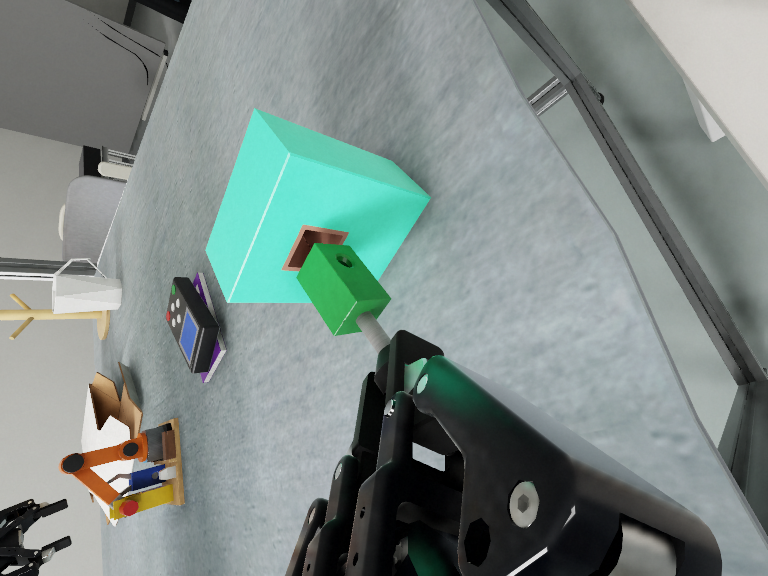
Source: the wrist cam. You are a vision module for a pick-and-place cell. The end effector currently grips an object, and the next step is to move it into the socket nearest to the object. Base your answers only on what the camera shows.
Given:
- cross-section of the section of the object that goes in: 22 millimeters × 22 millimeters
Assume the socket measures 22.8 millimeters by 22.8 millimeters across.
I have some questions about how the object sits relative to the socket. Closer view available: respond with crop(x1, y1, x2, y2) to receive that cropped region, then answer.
crop(240, 160, 470, 390)
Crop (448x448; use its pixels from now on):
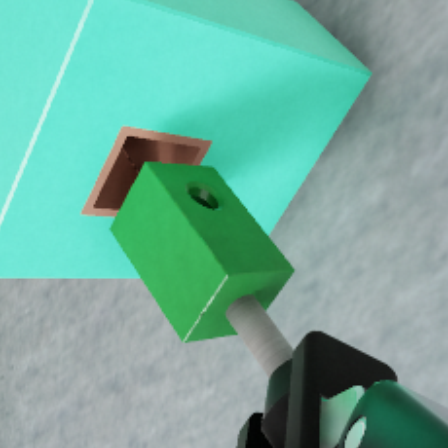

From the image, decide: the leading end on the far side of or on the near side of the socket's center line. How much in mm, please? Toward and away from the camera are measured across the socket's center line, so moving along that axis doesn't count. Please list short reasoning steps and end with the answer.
Leading end at [161, 197], socket at [147, 177]
Gap along the axis ≈ 8.5 mm
Pushed straight in, it lands at [148, 176]
Its miss has a component of 0.5 px to the near side
Scale that way ≈ 2.68 px/mm
Offset = 0.5 / 2.68 = 0.2 mm
Answer: 0.2 mm to the near side

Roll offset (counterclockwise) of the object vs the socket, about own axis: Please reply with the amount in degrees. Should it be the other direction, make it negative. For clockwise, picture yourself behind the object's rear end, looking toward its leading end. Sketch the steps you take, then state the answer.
Across its leading end, its midline runs from [143, 229] to [180, 163]
Matched to the socket, that would run from [143, 229] to [181, 163]
So it's rolled about 0°
Answer: 0

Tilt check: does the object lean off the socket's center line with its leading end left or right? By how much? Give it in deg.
2 deg left

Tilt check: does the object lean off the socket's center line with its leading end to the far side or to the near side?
near side

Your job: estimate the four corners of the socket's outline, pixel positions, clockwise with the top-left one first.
[127, 135], [201, 147], [165, 213], [92, 207]

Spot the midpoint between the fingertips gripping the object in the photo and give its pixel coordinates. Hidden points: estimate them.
[317, 397]

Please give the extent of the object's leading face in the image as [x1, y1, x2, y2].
[108, 160, 213, 229]

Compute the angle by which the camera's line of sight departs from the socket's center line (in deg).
47

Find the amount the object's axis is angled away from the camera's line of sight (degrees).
53

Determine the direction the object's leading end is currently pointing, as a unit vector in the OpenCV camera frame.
[-0.55, -0.69, 0.47]
